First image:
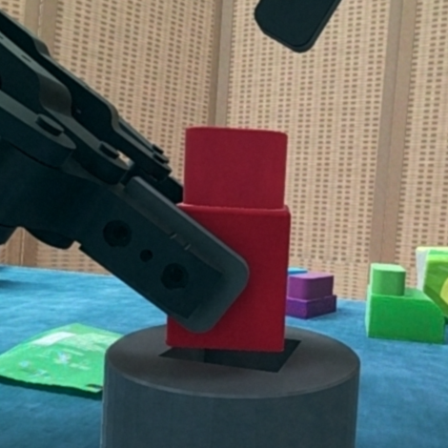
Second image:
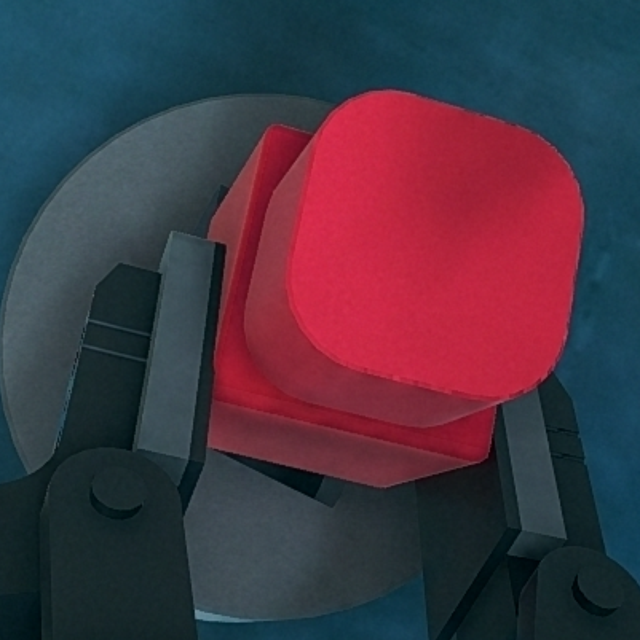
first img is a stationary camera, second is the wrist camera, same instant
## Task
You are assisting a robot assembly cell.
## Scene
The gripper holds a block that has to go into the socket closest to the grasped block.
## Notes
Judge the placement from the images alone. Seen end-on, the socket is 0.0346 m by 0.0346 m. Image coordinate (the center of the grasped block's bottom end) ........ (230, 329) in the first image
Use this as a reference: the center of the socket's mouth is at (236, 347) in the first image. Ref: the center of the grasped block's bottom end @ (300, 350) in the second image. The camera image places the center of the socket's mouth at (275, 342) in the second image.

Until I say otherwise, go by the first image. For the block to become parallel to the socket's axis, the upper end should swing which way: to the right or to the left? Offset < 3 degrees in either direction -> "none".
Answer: none
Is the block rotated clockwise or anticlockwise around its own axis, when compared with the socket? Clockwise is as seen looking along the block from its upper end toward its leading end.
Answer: Anticlockwise
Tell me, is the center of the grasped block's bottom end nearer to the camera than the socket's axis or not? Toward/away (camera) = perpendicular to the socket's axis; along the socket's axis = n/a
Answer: Yes
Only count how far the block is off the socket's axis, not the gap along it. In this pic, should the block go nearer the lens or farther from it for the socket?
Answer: Farther
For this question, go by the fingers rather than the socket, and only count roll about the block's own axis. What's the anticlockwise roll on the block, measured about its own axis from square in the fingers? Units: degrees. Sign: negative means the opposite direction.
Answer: -1
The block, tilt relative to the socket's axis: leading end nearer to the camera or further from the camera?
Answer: Further
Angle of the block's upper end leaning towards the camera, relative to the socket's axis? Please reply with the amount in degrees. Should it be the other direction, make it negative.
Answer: +5
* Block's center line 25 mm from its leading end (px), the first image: (233, 247)
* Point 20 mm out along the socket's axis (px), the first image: (239, 282)
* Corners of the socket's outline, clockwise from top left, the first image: (157, 356), (205, 328), (301, 340), (277, 372)
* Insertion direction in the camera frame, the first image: [-0.06, 1.00, 0.03]
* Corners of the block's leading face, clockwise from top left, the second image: (212, 212), (428, 270), (388, 490), (159, 437)
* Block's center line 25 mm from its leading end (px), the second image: (349, 312)
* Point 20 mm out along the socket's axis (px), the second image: (295, 308)
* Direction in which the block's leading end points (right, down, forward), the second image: [-0.27, 0.22, 0.94]
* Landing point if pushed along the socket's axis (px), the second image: (293, 359)
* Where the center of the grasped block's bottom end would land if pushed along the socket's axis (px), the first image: (229, 350)
